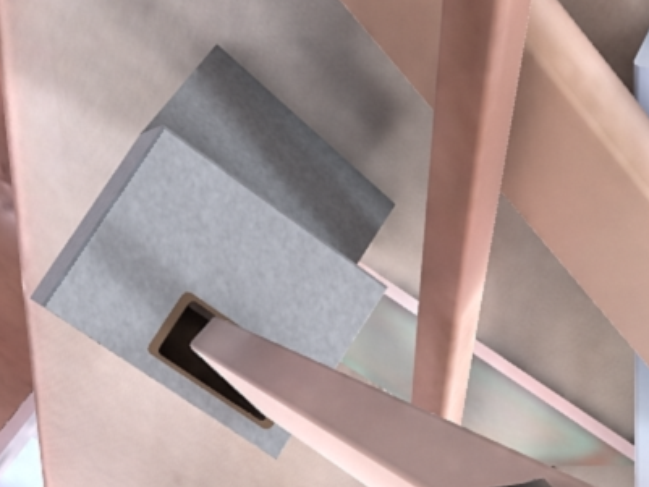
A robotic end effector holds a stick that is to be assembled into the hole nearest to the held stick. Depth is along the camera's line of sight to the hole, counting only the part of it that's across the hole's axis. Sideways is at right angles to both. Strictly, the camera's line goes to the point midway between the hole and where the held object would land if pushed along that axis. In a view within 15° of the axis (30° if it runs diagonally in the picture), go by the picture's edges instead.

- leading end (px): [241, 366]
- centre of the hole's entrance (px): [227, 361]
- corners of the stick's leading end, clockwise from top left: [216, 314], [293, 387], [266, 417], [188, 345]
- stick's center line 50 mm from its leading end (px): [297, 399]
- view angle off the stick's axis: 15.4 degrees
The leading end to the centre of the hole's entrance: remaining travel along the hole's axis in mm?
Can't tell exactly from nearly end-on: probably 0 to 13 mm. A side view would help.
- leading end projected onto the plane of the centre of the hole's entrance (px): [240, 366]
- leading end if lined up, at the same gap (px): [229, 362]
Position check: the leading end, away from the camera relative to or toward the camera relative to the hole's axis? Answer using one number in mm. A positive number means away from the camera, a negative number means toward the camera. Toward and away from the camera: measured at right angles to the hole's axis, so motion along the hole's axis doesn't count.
3.4
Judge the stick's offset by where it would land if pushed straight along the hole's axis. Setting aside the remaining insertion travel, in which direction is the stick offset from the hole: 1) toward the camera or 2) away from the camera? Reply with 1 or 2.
2
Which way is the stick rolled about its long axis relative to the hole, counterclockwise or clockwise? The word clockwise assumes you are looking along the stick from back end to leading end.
clockwise
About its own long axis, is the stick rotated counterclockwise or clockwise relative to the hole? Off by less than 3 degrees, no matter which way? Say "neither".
clockwise
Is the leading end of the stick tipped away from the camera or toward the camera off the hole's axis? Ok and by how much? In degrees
away, 0.3 degrees
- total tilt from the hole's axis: 1.7 degrees
